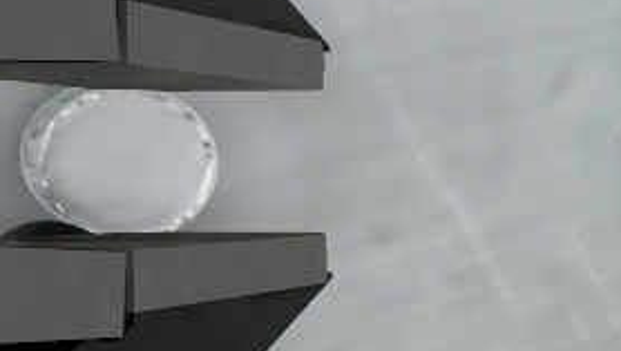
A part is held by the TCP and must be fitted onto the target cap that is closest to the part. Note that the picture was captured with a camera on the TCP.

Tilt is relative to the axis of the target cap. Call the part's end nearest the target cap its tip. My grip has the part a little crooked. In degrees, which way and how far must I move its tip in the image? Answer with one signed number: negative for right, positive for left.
17°
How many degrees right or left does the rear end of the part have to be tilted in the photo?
17° right.
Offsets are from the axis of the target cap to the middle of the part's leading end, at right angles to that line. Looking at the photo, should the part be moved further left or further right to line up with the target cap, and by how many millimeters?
Further left, 0.9 mm
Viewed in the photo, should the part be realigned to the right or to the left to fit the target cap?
Left
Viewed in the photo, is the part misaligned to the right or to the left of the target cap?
Right
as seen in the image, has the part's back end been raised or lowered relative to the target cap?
it's been raised.
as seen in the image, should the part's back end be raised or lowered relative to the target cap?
it should be lowered.
